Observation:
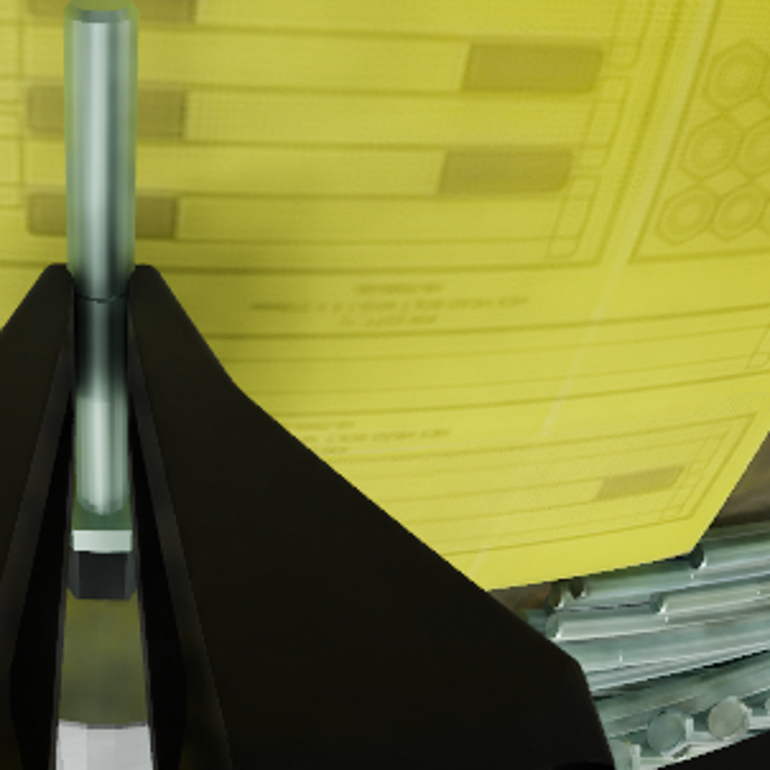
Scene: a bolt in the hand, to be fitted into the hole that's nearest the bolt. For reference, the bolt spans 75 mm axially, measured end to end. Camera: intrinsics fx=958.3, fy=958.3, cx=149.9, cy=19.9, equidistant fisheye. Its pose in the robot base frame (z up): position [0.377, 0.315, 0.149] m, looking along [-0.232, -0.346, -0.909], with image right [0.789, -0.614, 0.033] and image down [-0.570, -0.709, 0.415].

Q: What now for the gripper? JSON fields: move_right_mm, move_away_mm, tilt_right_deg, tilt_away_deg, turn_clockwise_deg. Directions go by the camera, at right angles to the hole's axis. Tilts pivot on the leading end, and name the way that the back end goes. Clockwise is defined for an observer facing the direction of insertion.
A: {"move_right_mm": 0.0, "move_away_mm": 5.4, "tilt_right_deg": 1, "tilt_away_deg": -5, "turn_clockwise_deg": 0}
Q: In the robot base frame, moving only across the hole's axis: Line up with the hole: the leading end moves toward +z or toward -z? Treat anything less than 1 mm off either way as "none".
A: -z
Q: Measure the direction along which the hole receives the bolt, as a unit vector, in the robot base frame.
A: [-0.65, -0.76, 0.00]
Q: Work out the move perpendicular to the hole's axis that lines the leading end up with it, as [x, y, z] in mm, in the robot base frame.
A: [0.1, -0.1, -5.4]
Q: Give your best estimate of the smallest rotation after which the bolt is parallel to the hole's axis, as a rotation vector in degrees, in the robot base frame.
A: [4, -3, -1]
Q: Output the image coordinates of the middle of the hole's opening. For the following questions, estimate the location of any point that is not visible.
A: [102, 564]
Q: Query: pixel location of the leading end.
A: [103, 520]
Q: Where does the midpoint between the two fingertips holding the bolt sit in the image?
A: [101, 302]
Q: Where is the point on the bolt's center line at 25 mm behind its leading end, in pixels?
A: [101, 390]
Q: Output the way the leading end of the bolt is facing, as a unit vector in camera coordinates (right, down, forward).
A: [-0.02, 0.94, 0.33]
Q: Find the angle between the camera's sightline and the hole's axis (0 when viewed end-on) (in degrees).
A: 33
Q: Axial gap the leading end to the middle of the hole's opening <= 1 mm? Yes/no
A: no
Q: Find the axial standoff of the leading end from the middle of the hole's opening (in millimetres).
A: 20
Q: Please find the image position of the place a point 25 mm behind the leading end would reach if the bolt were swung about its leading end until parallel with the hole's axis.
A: [105, 402]
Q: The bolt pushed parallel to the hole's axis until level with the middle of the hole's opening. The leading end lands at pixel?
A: [102, 591]
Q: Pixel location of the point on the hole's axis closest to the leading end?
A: [104, 490]
